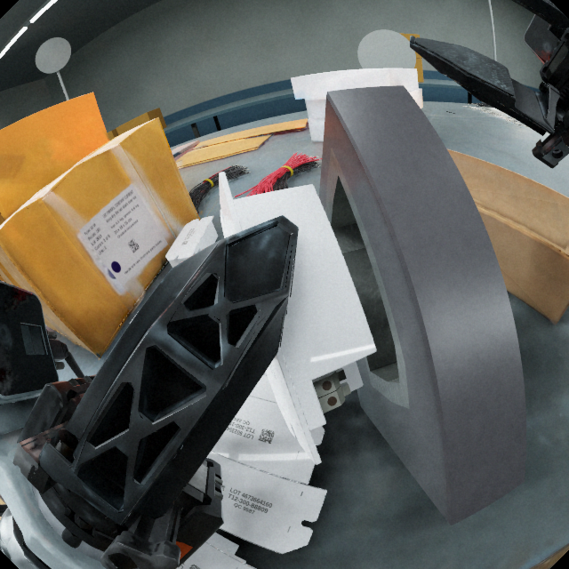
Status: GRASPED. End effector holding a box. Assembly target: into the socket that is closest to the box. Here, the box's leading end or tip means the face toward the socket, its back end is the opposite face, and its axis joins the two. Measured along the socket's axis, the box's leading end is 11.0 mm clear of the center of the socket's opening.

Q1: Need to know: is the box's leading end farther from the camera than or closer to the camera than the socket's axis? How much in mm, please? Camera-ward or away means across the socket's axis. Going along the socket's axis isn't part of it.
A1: Closer, 0.7 mm
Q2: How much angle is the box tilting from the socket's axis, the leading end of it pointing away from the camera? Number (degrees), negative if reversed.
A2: 16
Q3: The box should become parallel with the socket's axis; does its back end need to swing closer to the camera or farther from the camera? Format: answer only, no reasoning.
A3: Farther
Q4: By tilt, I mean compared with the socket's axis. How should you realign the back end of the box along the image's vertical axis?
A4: Tilt it up
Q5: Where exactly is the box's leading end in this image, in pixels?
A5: [329, 297]
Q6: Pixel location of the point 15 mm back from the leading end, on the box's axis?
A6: [288, 310]
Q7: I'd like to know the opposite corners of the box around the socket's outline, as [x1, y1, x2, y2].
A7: [328, 174, 405, 392]
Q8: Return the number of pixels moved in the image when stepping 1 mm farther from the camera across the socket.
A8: 0.7
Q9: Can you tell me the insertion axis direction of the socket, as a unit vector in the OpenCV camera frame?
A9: [0.97, -0.26, -0.03]
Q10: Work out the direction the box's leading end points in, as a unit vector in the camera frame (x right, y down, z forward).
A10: [0.93, -0.28, 0.25]
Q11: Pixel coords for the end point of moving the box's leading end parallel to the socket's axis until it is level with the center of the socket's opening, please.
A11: [360, 288]
